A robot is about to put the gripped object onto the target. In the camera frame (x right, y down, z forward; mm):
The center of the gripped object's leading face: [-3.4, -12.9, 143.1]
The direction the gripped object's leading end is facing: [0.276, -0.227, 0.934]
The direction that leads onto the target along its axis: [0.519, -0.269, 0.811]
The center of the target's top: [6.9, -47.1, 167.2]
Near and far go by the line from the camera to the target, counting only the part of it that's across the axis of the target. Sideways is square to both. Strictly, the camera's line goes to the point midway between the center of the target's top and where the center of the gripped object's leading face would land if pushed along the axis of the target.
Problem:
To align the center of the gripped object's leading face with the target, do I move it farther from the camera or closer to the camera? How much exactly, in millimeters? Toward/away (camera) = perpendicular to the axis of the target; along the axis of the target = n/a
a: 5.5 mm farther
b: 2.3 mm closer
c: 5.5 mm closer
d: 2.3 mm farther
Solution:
d
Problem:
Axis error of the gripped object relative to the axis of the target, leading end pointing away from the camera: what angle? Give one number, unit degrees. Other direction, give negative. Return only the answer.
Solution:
16
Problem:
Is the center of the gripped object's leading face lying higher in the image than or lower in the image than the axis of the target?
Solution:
Lower
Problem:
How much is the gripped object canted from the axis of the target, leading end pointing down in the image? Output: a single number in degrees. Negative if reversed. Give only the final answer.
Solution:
1
